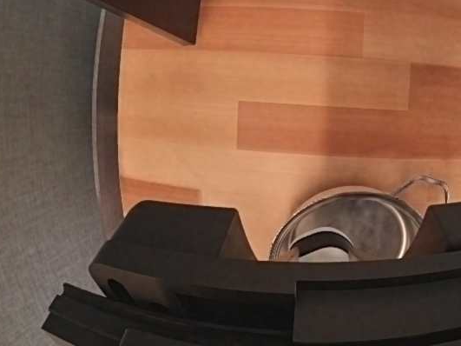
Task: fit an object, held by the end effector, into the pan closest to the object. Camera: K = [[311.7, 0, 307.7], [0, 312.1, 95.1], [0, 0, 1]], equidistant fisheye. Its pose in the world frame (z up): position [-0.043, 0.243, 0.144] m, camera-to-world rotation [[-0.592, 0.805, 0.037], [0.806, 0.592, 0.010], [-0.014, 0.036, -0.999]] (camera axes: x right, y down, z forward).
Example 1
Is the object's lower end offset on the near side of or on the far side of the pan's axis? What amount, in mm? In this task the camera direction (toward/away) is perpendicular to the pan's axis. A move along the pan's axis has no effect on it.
15.3 mm to the near side
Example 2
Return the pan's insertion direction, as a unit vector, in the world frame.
[0.00, 0.00, -1.00]
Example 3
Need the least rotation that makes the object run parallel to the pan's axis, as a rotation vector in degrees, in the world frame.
[-2, 3, 0]
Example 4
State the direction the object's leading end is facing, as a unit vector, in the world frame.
[0.05, 0.03, -1.00]
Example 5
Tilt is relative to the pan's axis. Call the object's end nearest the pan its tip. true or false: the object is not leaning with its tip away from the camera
false
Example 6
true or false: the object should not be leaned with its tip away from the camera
true
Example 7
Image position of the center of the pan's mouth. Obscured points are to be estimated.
(353,269)
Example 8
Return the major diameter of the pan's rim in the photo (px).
165
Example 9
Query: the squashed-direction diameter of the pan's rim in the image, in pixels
131
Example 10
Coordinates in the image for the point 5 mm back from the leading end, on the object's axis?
(321,257)
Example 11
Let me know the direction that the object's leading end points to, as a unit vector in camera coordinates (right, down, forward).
[0.01, 0.02, 1.00]
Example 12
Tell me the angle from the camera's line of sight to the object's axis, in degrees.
28
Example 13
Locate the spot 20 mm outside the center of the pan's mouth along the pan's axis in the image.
(358,289)
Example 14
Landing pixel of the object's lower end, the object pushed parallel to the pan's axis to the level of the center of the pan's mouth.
(321,251)
